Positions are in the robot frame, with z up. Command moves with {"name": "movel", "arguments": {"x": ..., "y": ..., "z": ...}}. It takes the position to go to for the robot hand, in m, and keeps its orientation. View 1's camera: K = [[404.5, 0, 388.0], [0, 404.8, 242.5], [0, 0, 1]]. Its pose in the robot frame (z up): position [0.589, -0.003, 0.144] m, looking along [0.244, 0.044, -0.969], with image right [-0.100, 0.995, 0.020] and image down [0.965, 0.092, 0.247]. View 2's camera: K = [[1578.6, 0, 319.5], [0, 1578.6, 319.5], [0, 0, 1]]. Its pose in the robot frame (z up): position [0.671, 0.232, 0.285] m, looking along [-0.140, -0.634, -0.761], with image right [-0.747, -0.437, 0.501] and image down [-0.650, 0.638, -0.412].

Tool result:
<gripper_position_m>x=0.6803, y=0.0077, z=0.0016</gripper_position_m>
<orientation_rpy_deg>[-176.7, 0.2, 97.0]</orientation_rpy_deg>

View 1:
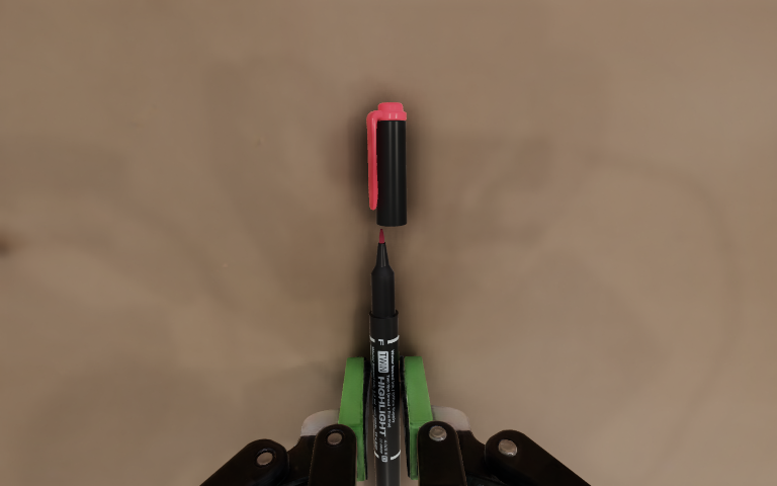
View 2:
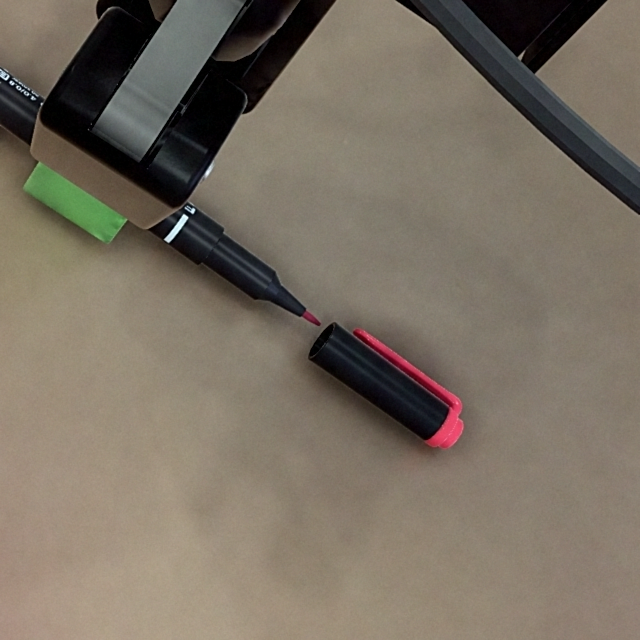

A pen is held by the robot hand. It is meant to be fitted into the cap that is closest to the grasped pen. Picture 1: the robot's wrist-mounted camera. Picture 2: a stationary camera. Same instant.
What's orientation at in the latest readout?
[-176.7, 0.2, 97.0]
